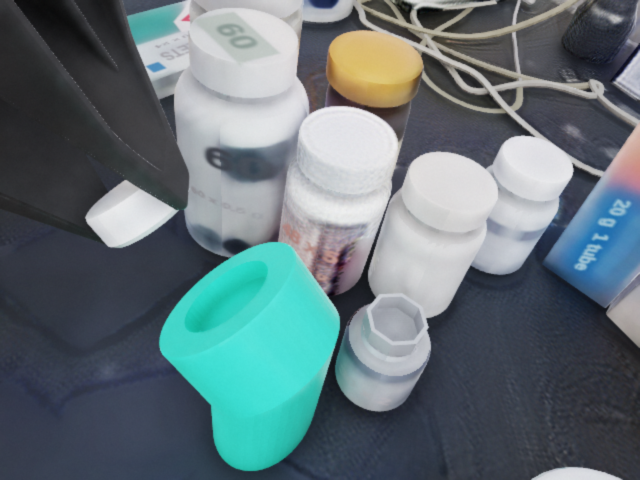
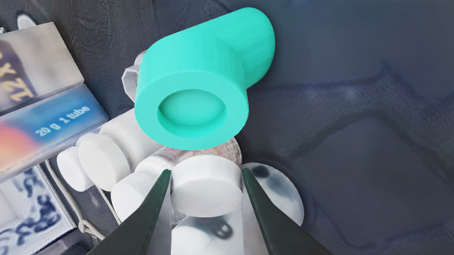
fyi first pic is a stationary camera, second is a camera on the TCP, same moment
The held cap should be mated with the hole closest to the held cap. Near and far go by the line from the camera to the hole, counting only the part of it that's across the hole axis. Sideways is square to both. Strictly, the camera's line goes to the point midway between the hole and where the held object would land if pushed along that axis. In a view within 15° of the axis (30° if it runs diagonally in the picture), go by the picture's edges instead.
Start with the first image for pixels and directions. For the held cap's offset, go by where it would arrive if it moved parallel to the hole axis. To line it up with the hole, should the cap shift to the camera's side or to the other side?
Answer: the camera's side

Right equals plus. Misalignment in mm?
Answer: -2.5 mm

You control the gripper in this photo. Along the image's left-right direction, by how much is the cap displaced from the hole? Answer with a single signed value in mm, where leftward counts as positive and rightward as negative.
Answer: +2.5 mm

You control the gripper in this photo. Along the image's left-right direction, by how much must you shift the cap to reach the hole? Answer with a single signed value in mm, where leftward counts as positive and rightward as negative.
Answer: -2.5 mm
